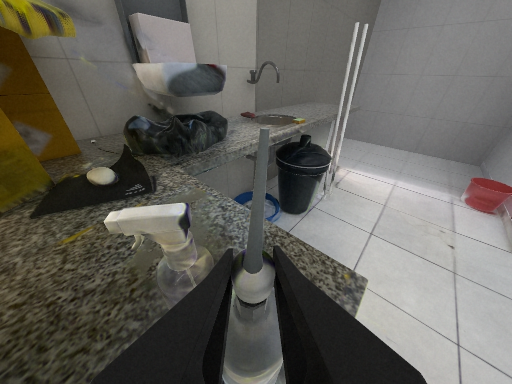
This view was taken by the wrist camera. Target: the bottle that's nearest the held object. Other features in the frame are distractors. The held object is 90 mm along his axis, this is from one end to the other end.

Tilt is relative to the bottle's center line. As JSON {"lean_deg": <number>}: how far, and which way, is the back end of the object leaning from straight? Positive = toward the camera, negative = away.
{"lean_deg": 10.1}
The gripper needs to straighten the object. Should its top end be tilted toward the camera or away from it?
away
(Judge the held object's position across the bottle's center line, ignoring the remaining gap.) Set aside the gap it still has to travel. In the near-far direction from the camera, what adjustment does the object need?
Move it nearer the camera.
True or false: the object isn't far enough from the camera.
False
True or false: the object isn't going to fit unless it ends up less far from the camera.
True
